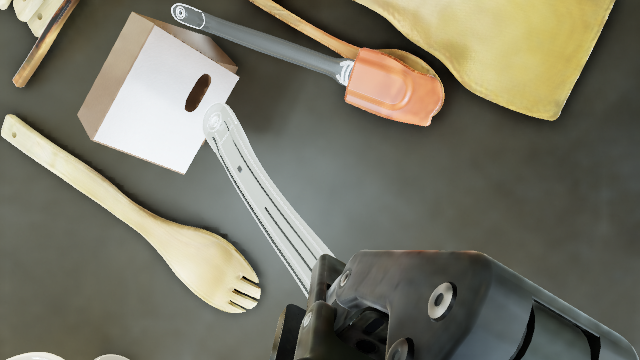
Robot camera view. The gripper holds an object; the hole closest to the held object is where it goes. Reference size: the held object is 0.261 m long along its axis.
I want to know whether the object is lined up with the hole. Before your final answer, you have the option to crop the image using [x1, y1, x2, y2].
[170, 60, 320, 210]
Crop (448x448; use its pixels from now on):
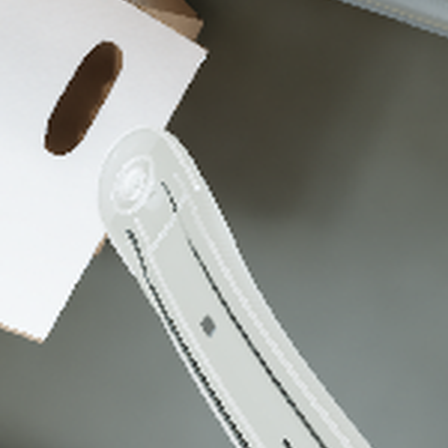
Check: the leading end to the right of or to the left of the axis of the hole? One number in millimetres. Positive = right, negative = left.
3.5
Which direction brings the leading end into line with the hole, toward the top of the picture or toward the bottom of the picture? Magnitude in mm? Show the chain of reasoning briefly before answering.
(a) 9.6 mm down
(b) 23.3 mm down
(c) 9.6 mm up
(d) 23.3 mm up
Leading end at [117, 149], hole at [82, 98]
Gap along the axis ≈ 6.3 mm
Pushed straight in, it lands at [105, 140]
Its miss has a component of 45.7 px toward the bottom of the picture
Scale that way ≈ 4.77 px/mm
Offset = 45.7 / 4.77 = 9.6 mm
Final answer: c
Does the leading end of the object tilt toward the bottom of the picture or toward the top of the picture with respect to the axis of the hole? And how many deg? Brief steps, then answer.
Leading end at [117, 149]
50 mm back along its center line: [206, 286]
If it were straight, that would be at [227, 236]
The difference has a component of 46.4 px toward the bottom of the picture
At about 5.17 px/mm, that's 46.4 / 5.17 = 9.0 mm
Its back end leans asin(9.0 / 50) = 10° that way, so its leading end points toward the top of the picture
Final answer: 10° up
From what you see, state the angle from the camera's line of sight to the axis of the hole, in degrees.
25
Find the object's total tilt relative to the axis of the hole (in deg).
12
